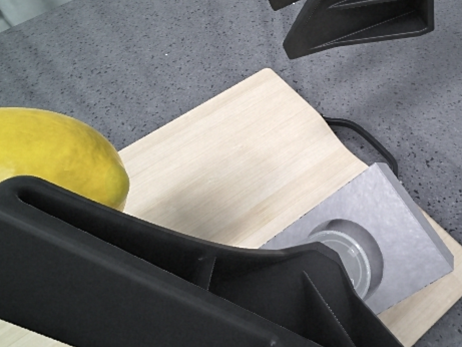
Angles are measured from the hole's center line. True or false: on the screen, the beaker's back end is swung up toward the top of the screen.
False
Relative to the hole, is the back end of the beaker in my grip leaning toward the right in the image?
No
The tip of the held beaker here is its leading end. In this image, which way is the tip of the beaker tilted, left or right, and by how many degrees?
Right, 4 degrees
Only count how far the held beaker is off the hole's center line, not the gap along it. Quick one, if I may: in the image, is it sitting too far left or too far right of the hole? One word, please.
left
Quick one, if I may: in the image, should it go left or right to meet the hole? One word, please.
right
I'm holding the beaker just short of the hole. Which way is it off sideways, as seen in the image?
Left.
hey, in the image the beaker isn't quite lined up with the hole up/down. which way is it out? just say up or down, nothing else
down
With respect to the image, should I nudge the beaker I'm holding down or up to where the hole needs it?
up
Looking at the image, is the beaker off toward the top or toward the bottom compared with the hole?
It's off toward the bottom of the image.
